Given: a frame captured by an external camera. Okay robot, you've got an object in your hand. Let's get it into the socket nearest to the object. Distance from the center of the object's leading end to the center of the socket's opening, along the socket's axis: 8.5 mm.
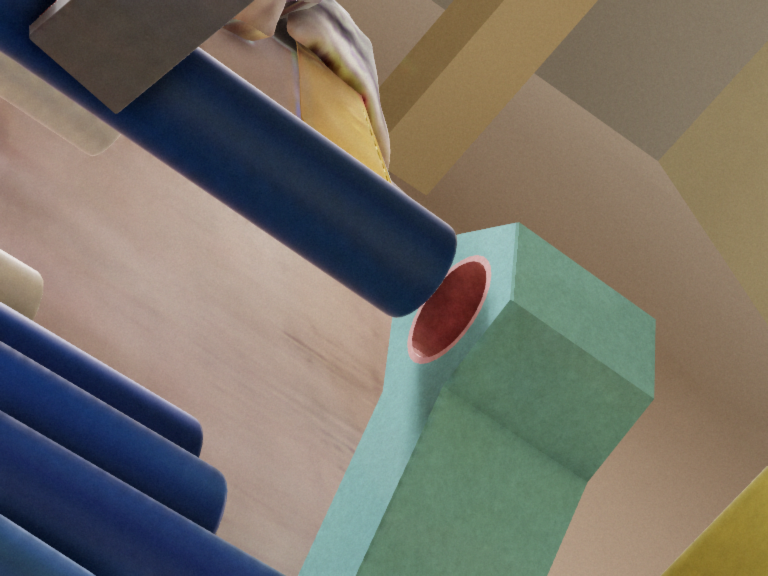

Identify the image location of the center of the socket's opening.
(448, 309)
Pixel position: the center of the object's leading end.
(422, 273)
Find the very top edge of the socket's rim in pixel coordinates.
(480, 262)
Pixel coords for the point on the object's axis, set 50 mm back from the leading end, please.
(240, 146)
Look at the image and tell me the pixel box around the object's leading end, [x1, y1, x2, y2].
[386, 226, 459, 320]
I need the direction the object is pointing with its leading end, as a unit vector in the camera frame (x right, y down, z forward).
[0.75, 0.51, 0.43]
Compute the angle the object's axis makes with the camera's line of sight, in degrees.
64.1°
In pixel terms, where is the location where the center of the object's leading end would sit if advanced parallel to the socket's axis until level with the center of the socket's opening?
(452, 293)
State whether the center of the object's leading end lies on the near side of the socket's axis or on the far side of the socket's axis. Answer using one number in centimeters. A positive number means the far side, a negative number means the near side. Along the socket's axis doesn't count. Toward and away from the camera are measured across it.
0.3
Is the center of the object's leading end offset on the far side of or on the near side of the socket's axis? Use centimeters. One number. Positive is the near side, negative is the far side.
-0.3
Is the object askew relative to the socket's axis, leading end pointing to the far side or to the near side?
far side
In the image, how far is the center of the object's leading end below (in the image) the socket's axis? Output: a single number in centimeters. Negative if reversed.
-0.3
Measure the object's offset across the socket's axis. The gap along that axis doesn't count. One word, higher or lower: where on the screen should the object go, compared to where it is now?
lower
